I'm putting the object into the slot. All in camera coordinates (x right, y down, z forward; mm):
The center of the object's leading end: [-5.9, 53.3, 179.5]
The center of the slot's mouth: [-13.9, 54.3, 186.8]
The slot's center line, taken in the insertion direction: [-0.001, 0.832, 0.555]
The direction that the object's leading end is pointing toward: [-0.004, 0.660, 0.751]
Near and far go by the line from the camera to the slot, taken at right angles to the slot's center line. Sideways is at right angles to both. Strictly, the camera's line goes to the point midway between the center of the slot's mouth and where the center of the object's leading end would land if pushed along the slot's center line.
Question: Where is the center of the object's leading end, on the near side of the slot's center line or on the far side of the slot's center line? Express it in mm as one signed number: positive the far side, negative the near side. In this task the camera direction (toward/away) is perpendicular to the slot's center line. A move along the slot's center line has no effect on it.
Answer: -6.1

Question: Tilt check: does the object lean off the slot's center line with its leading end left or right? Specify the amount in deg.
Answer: right, 1°

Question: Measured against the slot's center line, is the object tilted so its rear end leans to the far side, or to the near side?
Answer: near side

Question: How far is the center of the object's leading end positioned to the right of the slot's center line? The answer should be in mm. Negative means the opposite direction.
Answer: 7.5
